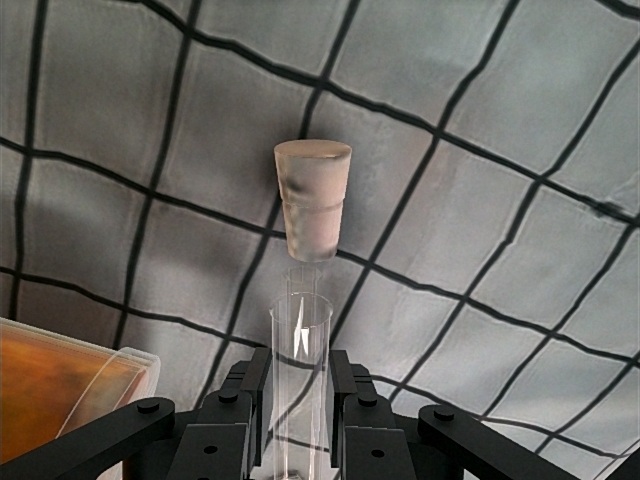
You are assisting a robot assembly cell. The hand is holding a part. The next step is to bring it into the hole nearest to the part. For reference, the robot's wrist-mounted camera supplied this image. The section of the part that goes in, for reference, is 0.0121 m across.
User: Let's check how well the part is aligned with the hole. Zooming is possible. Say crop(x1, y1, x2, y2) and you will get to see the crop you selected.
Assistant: crop(230, 210, 410, 390)
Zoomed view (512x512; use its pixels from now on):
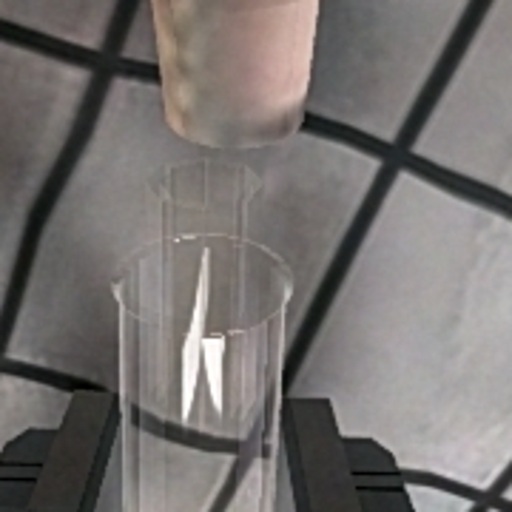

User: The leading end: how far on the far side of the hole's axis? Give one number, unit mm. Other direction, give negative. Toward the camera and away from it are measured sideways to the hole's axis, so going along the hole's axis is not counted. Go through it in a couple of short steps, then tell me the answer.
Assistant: Leading end at (205, 182), hole at (234, 117)
Gap along the axis ≈ 8.2 mm
Pushed straight in, it lands at (204, 116)
Its miss has a component of 0.9 px away from the camera
Scale that way ≈ 4.25 px/mm
Offset = 0.9 / 4.25 = 0.2 mm
Answer: 0.2

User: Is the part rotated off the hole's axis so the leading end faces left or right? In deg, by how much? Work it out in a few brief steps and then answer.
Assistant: Leading end at (205, 182)
30 mm back along its center line: (200, 403)
If it were straight, that would be at (207, 395)
The difference has a component of 6.2 px left
At about 8.25 px/mm, that's 6.2 / 8.25 = 0.8 mm
Its tail end leans asin(0.8 / 30) = 2° that way, so its leading end points right
Answer: 2 degrees right

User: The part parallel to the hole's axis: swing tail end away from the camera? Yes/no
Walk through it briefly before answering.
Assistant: Leading end at (205, 182)
30 mm back along its center line: (200, 403)
If it were straight, that would be at (207, 395)
The difference has a component of 8.6 px toward the camera
At about 5.55 px/mm, that's 8.6 / 5.55 = 1.5 mm
Its tail end leans asin(1.5 / 30) = 3° that way, so its leading end points away from the camera
Answer: Yes
